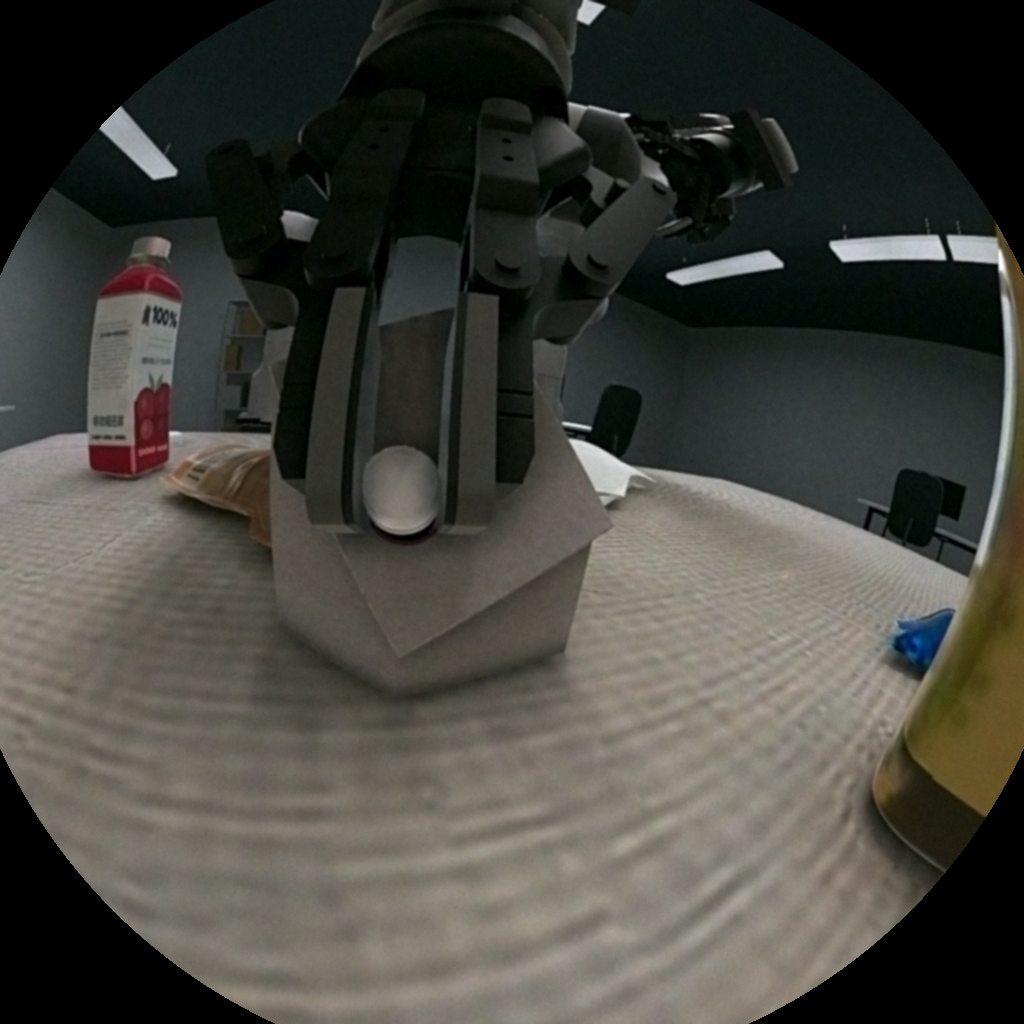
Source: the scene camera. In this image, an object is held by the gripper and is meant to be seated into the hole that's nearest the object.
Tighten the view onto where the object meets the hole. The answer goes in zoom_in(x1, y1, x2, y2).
zoom_in(320, 430, 480, 590)
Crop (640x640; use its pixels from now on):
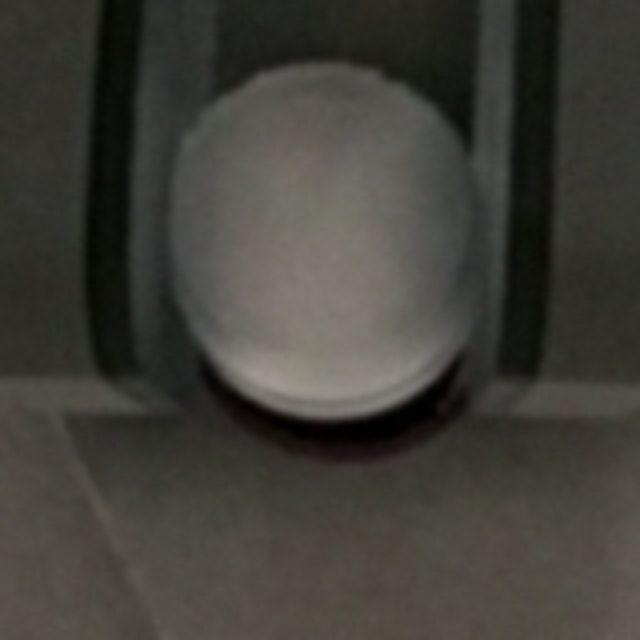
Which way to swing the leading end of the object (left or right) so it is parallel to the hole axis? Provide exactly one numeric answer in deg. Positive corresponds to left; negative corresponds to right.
7
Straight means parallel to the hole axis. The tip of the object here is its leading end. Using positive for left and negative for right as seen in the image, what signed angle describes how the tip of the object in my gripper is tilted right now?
-7°
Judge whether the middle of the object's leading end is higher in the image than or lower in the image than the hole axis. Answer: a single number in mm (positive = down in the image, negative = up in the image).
0.6
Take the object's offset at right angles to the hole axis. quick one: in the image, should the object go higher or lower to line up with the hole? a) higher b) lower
a
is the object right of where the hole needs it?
no
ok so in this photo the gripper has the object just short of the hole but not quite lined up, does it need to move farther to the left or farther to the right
farther to the right
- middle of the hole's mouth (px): [343, 302]
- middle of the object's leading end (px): [329, 265]
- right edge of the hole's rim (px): [486, 313]
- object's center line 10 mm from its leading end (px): [322, 208]
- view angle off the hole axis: 14 degrees
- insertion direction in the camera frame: [-0.36, 0.20, 0.91]
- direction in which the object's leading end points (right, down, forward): [-0.24, 0.19, 0.95]
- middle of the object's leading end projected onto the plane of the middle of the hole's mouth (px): [311, 311]
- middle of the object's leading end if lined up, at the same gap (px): [365, 255]
